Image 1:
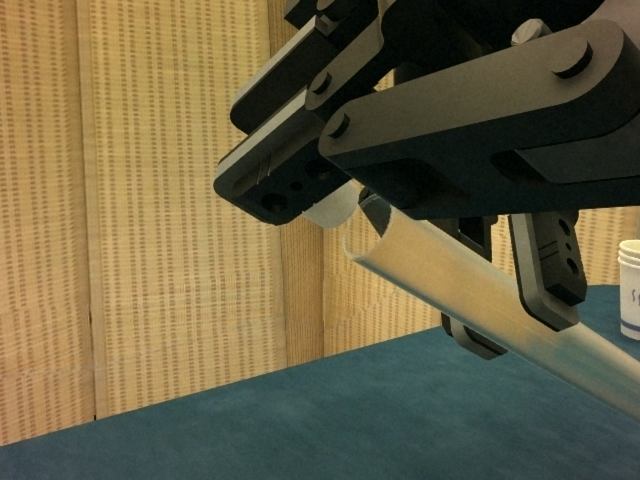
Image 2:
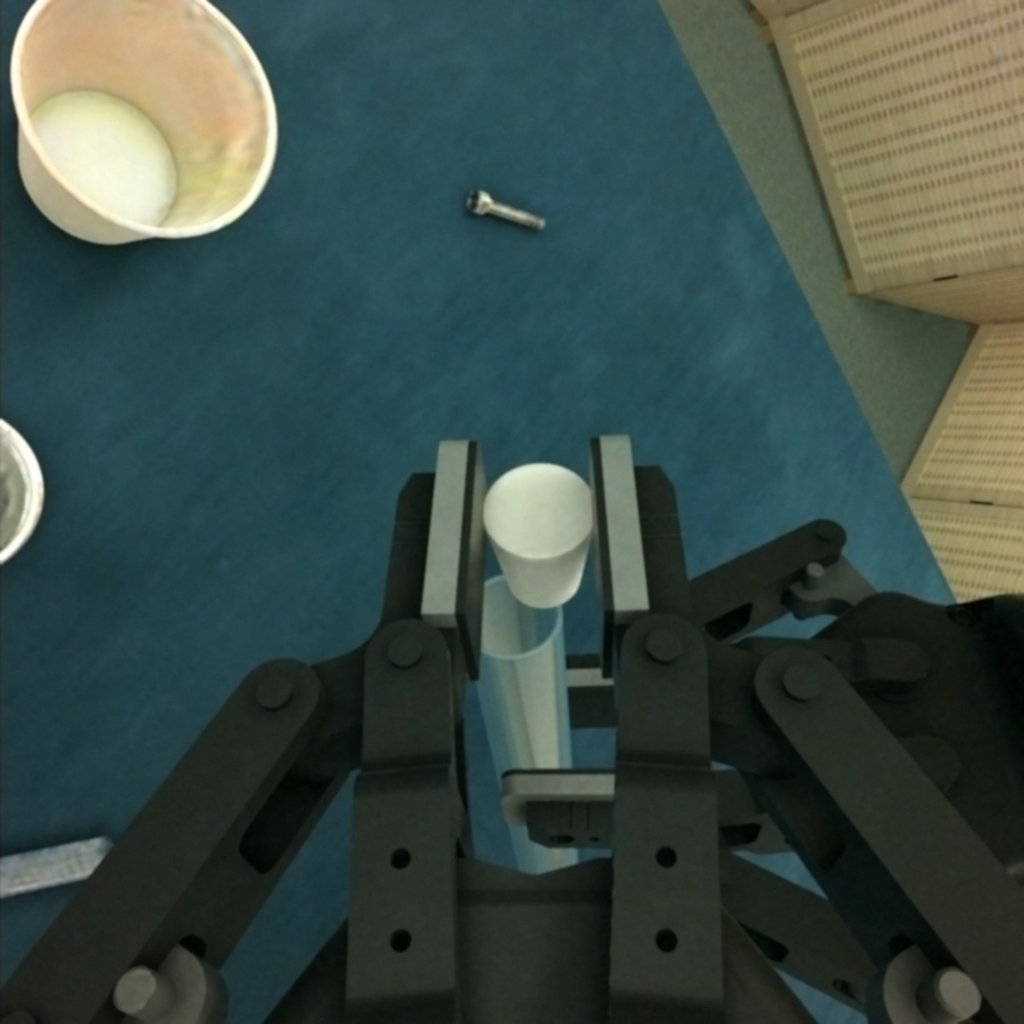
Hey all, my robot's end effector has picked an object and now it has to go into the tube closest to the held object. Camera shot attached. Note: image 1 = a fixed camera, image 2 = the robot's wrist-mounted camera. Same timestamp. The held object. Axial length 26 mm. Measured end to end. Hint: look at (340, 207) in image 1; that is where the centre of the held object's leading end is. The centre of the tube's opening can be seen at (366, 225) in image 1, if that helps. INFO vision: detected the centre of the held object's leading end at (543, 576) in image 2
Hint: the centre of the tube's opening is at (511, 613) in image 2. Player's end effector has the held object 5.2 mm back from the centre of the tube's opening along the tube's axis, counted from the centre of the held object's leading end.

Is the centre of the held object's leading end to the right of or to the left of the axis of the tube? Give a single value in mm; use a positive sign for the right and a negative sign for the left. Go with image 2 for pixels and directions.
+7.5

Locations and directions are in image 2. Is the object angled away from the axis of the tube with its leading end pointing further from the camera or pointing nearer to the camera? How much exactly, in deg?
further, 6.9°

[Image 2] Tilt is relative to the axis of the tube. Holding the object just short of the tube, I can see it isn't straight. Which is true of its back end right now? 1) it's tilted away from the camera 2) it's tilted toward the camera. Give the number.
2

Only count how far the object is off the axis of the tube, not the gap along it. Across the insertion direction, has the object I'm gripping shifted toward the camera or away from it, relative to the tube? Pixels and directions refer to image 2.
It has shifted away from the camera.

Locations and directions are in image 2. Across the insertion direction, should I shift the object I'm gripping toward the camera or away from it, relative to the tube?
I should shift it toward the camera.

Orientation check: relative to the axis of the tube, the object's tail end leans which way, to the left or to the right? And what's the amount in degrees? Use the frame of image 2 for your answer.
right, 0.3°
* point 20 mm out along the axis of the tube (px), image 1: (311, 191)
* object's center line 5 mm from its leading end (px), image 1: (328, 198)
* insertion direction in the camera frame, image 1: [0.76, 0.44, 0.48]
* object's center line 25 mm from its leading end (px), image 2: (539, 512)
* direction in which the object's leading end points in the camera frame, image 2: [0.06, 0.53, 0.84]
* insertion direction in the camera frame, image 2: [0.08, 0.63, 0.77]
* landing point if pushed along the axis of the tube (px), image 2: (545, 590)
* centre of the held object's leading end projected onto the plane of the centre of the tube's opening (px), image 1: (353, 215)

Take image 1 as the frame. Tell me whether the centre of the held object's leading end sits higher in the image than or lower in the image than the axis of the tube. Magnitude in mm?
higher, 0.5 mm
